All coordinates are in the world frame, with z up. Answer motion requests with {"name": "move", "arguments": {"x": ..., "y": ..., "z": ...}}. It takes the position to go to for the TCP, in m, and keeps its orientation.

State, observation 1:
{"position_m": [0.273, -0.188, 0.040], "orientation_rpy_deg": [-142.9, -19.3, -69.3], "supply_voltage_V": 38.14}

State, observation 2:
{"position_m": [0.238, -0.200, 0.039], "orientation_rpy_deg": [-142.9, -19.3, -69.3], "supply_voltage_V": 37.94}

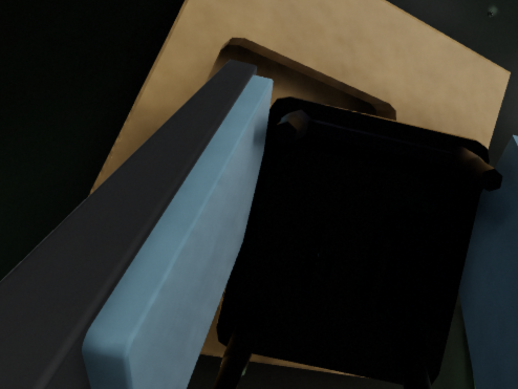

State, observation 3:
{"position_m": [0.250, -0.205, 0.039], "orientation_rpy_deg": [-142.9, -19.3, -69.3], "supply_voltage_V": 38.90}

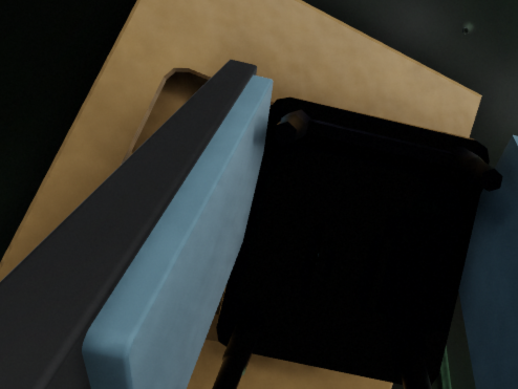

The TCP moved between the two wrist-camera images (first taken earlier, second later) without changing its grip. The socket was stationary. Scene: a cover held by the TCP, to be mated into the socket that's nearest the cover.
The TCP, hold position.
{"name": "move", "arguments": {"x": 0.250, "y": -0.205, "z": 0.039}}
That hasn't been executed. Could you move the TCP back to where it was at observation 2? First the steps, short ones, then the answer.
Now at [0.250, -0.205, 0.039]
Move by [-0.012, 0.005, 0.000]
x: 0.250 - 0.012 = 0.238
y: -0.205 + 0.005 = -0.200
z: 0.039 + 0.000 = 0.039
So: {"name": "move", "arguments": {"x": 0.238, "y": -0.200, "z": 0.039}}
